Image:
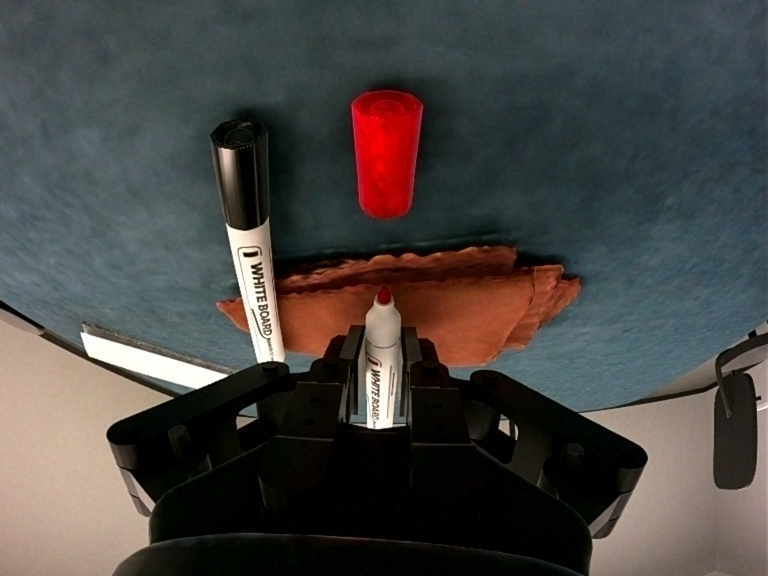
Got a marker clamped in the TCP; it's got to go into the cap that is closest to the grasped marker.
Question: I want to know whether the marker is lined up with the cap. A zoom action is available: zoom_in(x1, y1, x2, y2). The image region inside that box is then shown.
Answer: zoom_in(220, 180, 470, 430)
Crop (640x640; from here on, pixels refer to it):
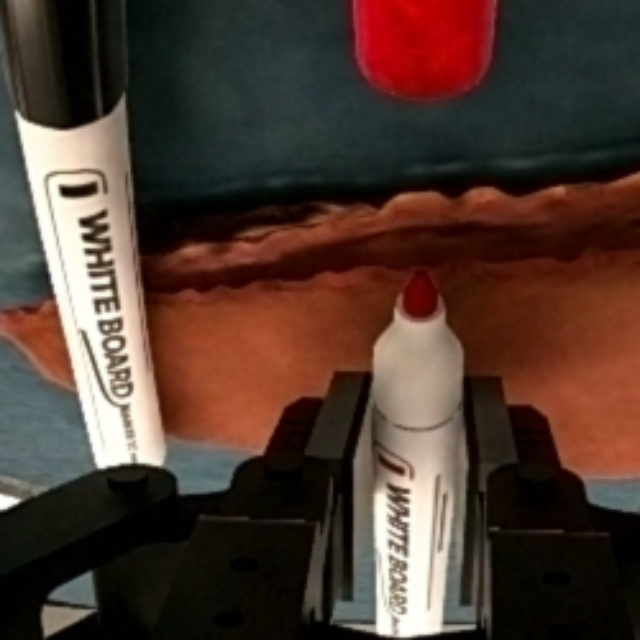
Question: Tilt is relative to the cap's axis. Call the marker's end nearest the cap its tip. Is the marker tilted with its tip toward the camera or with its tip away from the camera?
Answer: It's tilted 5° with its tip away from the camera.
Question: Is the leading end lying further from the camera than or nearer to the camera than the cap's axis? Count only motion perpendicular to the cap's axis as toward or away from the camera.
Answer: Nearer
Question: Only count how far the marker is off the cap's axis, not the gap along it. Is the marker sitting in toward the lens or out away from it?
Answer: in
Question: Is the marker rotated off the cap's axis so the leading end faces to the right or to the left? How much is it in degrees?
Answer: 1° right
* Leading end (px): (421, 274)
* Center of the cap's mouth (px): (423, 56)
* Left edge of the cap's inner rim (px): (365, 55)
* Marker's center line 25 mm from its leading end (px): (417, 387)
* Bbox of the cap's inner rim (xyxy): [365, 21, 482, 94]
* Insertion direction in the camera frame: [0.01, -0.61, -0.79]
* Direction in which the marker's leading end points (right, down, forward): [0.02, -0.67, -0.74]
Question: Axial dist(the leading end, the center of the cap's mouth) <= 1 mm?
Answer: No
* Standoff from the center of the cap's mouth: 29.3 mm
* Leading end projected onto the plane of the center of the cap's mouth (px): (424, 105)
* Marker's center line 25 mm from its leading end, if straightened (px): (419, 376)
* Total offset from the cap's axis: 8.1 mm
